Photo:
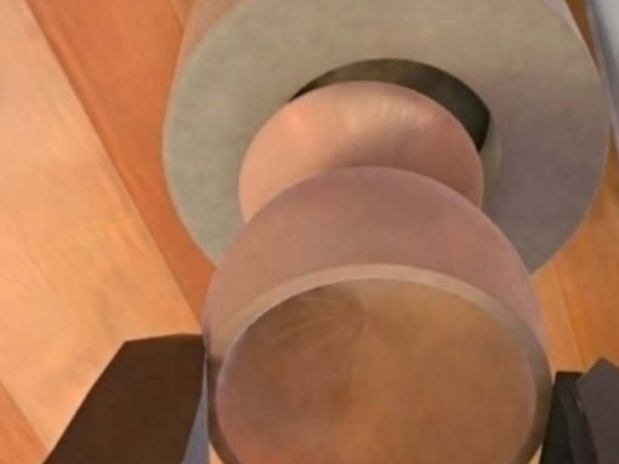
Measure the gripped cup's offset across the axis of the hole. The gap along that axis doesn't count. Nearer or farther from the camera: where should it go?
farther

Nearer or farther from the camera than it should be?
nearer

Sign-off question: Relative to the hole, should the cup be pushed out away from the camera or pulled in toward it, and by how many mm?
Out away from the camera, 2.4 mm

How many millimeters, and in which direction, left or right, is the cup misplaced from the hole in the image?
4.4 mm, left

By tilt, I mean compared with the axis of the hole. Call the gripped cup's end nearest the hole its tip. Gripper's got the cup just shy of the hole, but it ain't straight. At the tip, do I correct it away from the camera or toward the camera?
Toward
